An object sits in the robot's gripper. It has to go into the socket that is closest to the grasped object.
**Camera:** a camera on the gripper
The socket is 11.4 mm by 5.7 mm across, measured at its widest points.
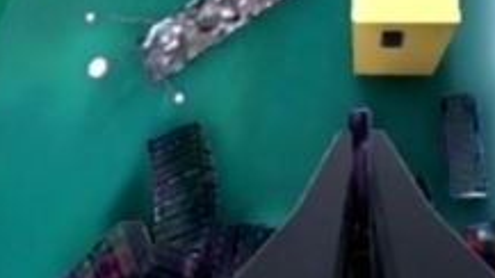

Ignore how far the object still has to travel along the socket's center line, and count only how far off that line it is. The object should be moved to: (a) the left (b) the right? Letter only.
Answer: b

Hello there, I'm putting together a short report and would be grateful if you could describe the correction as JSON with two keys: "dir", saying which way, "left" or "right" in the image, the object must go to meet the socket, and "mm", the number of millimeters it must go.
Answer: {"dir": "right", "mm": 7.9}

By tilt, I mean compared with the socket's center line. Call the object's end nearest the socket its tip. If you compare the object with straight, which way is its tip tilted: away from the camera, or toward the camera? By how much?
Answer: Toward the camera, 6.4 degrees

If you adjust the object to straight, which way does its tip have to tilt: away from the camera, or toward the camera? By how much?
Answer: Away from the camera, 6.4 degrees

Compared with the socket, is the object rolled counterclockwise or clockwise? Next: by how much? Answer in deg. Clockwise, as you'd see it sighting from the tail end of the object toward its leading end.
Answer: Counterclockwise, 1.0°

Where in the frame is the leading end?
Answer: [360, 109]

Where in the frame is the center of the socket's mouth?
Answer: [392, 39]

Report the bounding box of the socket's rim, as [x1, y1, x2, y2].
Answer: [380, 31, 405, 47]

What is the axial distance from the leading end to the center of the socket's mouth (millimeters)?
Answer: 17.6 mm

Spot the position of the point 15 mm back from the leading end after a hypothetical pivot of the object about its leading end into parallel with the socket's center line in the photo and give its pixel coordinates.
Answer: [359, 178]

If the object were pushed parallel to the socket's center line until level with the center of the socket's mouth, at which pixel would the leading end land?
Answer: [361, 39]

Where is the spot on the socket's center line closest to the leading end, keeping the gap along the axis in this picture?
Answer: [393, 109]

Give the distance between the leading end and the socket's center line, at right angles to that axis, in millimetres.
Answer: 7.9 mm
